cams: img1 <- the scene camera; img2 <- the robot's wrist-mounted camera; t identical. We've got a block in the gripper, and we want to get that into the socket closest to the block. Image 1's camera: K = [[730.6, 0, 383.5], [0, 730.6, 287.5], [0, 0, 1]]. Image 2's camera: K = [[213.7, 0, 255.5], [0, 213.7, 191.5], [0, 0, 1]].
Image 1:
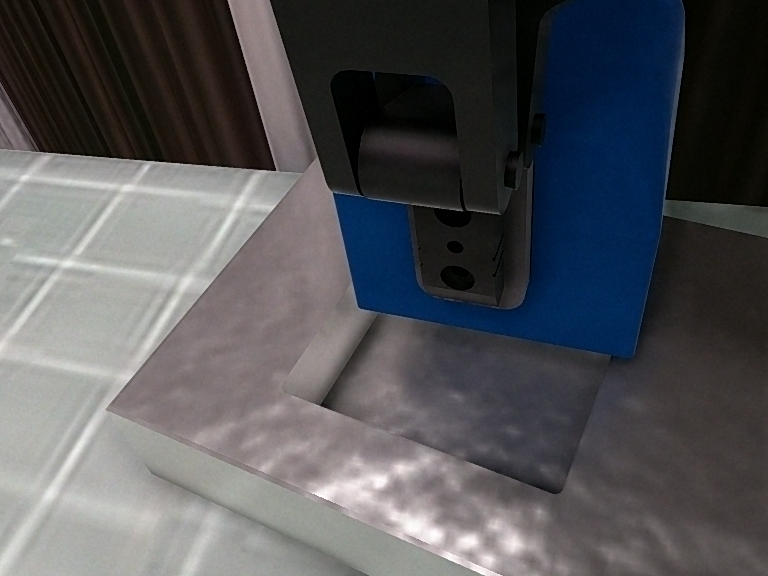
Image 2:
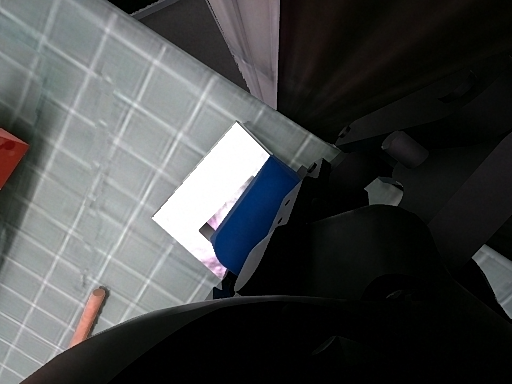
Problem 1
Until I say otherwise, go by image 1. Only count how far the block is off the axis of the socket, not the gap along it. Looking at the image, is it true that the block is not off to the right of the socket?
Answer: No
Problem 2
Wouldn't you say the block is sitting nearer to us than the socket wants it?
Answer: No
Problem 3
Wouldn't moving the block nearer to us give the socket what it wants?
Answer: Yes
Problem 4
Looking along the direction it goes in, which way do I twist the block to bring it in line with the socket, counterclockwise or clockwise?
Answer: Twist it 8° clockwise.
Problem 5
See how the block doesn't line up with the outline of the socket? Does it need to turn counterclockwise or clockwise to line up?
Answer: clockwise
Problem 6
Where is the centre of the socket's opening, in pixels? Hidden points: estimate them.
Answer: (467, 326)
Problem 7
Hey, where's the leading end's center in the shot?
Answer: (516, 236)
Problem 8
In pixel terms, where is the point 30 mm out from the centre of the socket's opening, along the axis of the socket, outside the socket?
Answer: (462, 234)
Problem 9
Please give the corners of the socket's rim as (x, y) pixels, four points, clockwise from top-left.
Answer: (402, 207), (643, 266), (560, 496), (278, 390)
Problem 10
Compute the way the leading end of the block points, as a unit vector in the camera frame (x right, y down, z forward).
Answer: [0.12, 0.67, 0.73]
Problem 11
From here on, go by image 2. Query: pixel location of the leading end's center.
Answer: (279, 213)
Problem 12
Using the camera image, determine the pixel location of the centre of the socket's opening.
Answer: (253, 231)
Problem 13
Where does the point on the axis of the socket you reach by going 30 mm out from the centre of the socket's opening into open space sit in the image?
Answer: (249, 249)
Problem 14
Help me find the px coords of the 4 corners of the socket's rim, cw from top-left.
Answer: (252, 174), (312, 232), (255, 283), (197, 231)
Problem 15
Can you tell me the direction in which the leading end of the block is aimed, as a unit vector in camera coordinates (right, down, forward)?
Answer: [0.09, -0.21, 0.97]
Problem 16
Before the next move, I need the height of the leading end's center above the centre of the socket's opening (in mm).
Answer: 6 mm
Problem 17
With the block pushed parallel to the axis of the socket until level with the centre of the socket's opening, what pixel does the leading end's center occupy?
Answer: (279, 210)
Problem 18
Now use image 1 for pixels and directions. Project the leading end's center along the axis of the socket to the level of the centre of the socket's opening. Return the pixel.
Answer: (516, 251)
